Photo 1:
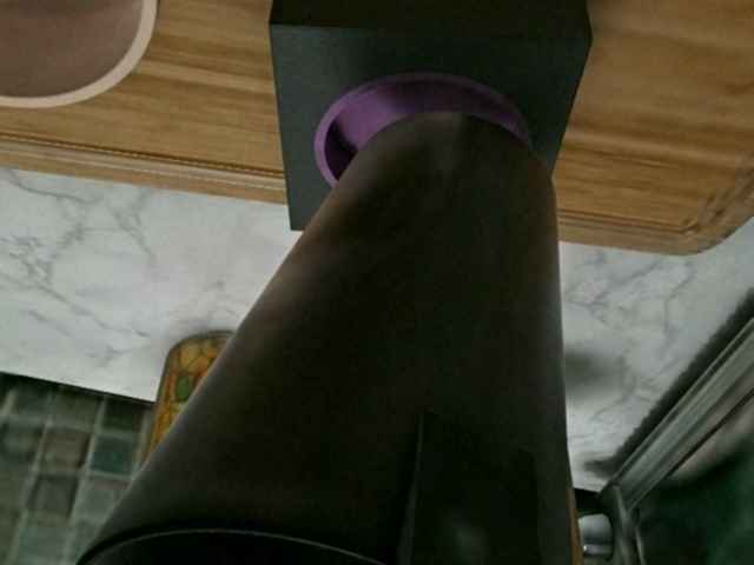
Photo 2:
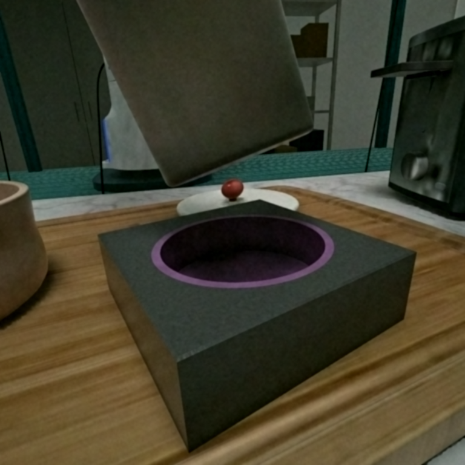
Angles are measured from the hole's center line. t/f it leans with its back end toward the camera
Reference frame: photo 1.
true

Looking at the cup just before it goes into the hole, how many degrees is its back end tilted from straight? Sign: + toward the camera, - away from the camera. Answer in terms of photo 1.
+19°

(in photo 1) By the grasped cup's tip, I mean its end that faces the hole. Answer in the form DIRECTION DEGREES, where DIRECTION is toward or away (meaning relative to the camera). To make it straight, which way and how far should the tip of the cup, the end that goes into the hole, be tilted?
toward 19

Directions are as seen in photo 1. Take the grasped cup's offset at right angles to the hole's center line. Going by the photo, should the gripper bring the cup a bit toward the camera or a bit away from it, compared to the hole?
A bit away from the camera, 11.6 mm.

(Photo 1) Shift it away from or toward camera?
Away

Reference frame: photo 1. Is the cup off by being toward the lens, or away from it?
Toward the lens, 11.6 mm.

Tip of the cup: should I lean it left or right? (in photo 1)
Left.

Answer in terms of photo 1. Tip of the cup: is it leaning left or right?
Right.

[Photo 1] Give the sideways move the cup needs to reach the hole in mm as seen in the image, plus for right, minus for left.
-9.7 mm

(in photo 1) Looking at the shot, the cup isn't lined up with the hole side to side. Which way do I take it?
Left

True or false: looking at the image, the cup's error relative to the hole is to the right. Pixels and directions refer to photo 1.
True
